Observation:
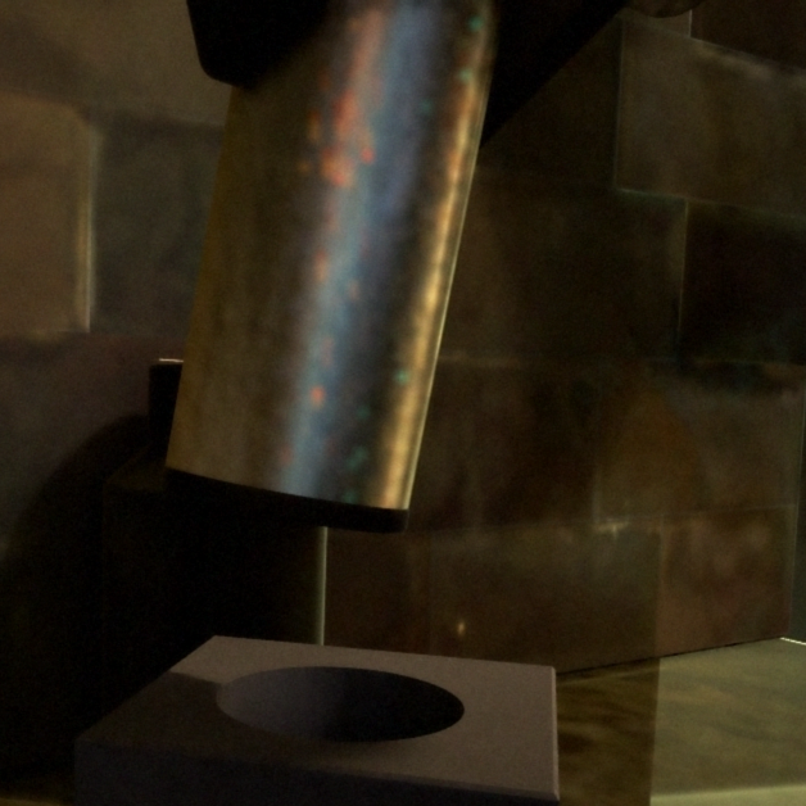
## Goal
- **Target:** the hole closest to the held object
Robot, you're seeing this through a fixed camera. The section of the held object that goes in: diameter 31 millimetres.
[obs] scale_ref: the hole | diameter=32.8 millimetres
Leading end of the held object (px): (282, 508)
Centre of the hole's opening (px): (338, 699)
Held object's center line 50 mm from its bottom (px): (355, 104)
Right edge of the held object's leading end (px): (405, 531)
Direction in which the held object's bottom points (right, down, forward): [-0.17, 0.98, 0.07]
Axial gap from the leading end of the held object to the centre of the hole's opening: 26 mm
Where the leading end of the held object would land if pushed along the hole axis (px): (277, 712)
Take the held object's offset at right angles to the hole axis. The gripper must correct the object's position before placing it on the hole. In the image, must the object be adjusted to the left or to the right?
To the right
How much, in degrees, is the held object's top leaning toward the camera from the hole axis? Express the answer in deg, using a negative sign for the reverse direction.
-2
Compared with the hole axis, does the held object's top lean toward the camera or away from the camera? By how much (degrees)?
Away, 2°
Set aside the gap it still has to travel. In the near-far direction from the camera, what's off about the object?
It's too near the camera.
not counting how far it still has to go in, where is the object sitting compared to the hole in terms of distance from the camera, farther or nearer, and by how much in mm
nearer, 7 mm
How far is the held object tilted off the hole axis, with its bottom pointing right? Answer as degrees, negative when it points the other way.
-9
